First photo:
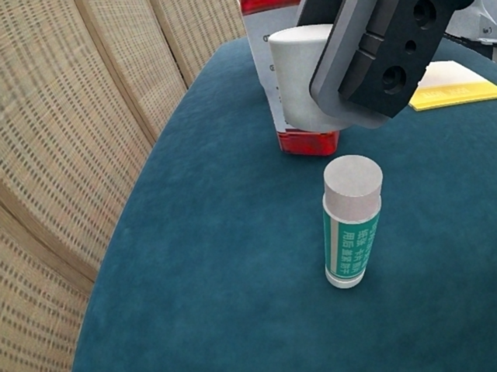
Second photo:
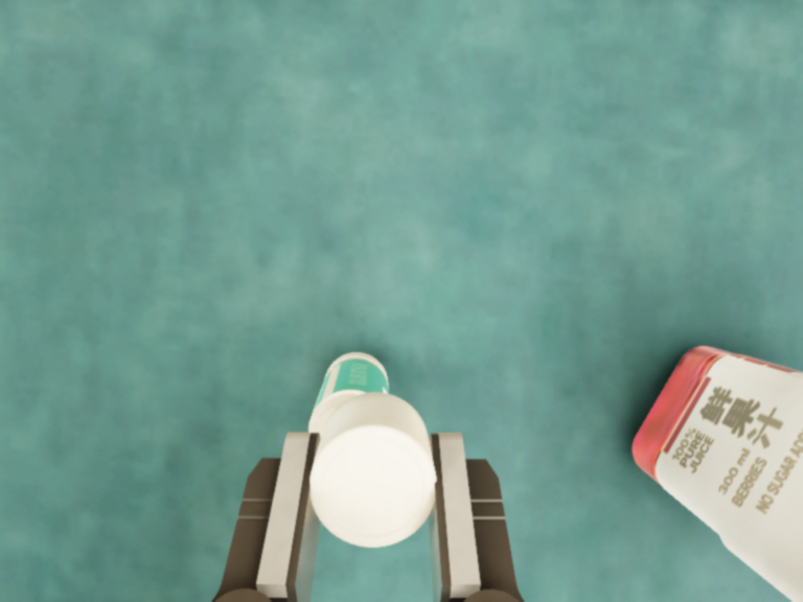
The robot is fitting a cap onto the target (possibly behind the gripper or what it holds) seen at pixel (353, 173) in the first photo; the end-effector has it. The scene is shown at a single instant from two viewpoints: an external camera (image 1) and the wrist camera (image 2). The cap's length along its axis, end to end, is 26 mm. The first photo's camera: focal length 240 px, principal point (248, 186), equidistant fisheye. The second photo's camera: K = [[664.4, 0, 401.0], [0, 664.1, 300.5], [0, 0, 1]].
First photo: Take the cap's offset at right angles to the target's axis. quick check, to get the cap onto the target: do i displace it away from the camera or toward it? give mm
toward the camera, 4 mm

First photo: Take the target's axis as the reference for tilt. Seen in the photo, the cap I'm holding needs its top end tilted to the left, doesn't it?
Yes

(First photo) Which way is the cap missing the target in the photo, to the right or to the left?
It's missing it to the left.
